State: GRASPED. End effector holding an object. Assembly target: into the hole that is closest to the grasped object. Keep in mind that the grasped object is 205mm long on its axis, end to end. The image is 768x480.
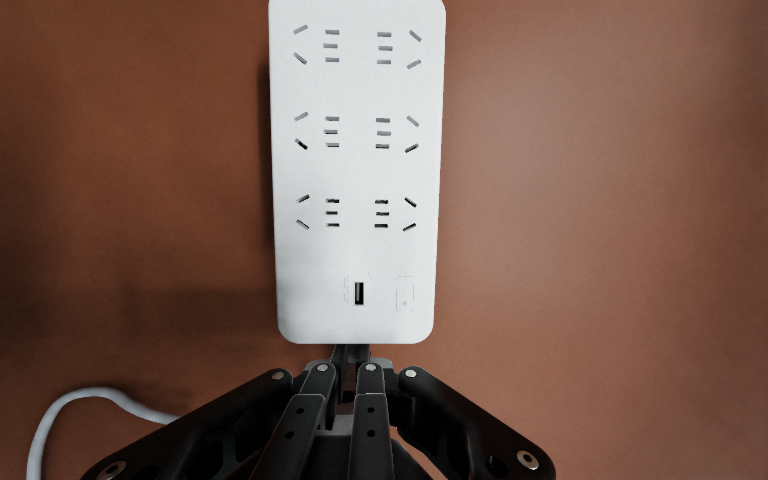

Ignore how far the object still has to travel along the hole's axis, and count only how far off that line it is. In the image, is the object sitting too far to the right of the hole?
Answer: Yes
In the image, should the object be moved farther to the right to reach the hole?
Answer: No
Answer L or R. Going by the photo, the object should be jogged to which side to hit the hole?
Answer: L
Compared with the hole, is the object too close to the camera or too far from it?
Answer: Too far
